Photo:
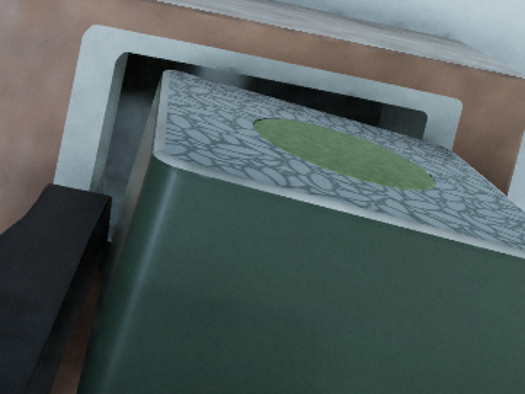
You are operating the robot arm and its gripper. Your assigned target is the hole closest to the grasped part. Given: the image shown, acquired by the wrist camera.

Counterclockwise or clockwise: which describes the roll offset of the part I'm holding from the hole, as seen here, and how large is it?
Clockwise, 5°.
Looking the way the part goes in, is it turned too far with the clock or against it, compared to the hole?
With it
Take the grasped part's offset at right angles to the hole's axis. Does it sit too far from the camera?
Yes.
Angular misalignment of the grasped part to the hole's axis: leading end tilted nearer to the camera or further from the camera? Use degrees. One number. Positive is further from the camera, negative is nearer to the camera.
-1
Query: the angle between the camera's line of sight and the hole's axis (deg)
18°
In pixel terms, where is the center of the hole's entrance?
(259, 171)
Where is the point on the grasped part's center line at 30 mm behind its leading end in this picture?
(324, 303)
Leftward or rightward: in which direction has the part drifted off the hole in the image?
Rightward
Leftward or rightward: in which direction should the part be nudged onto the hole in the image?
Leftward
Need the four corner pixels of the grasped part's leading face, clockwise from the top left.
(164, 65), (451, 145), (399, 294), (114, 227)
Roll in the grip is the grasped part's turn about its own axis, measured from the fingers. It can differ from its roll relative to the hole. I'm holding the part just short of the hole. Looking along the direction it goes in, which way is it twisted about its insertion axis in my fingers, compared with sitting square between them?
Clockwise
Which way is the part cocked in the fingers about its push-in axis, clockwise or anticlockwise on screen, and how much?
clockwise, 2°
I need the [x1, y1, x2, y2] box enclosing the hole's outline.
[80, 49, 429, 280]
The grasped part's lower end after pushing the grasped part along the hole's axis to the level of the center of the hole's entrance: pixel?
(286, 180)
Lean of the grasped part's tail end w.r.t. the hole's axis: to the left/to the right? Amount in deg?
0°
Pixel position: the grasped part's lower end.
(288, 185)
